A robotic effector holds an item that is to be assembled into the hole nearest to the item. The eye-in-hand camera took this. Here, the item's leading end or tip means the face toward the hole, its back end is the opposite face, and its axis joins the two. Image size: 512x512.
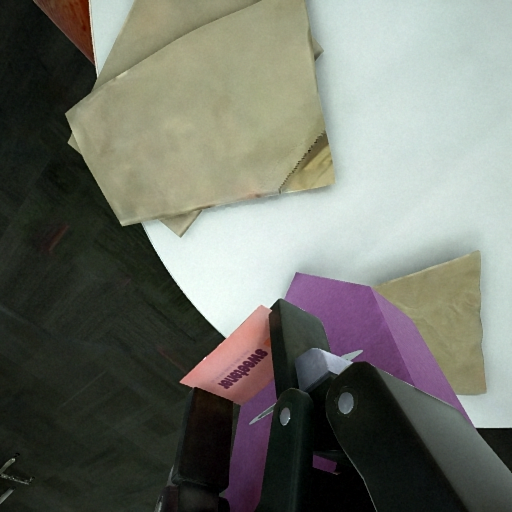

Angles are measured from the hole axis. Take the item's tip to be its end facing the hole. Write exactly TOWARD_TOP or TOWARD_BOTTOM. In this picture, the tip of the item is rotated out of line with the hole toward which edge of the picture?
TOWARD_TOP

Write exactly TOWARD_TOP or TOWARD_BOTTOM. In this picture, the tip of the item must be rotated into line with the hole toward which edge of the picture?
TOWARD_BOTTOM

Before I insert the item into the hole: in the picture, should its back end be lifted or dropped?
Lifted

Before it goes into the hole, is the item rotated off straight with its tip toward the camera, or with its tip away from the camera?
It's rotated with its tip away from the camera.

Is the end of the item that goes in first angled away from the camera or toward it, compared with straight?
away

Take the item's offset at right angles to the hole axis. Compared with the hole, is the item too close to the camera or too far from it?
Too close

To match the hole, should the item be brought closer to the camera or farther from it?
Farther

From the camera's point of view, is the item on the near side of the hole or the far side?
The near side.
